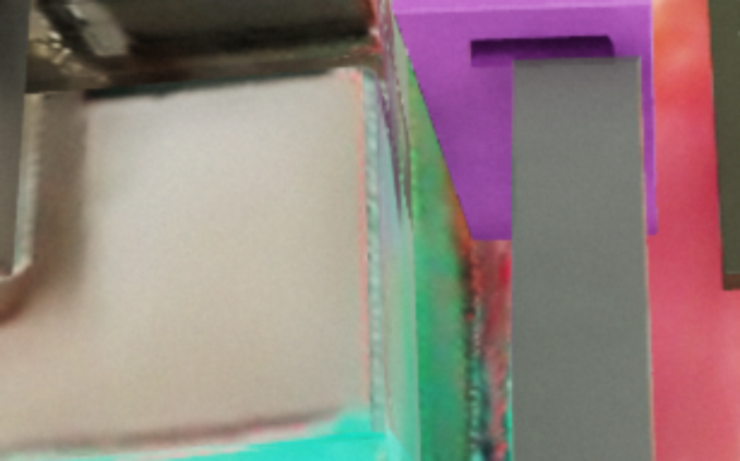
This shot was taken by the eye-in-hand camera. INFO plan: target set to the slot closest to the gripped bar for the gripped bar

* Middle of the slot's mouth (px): (540, 51)
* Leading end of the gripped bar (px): (576, 61)
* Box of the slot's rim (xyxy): [465, 35, 614, 66]
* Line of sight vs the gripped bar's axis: 58°
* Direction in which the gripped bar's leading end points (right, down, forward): [-0.03, -0.93, 0.36]
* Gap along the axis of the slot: 0.0006 m
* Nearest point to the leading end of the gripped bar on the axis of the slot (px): (540, 55)
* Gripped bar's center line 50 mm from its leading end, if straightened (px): (579, 423)
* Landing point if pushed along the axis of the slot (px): (576, 57)
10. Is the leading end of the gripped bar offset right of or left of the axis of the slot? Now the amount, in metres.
Right, 0.0048 m
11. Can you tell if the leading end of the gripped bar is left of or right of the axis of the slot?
Right
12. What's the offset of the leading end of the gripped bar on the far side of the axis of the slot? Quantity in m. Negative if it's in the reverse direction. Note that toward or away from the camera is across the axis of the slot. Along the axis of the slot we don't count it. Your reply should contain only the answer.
0.0014
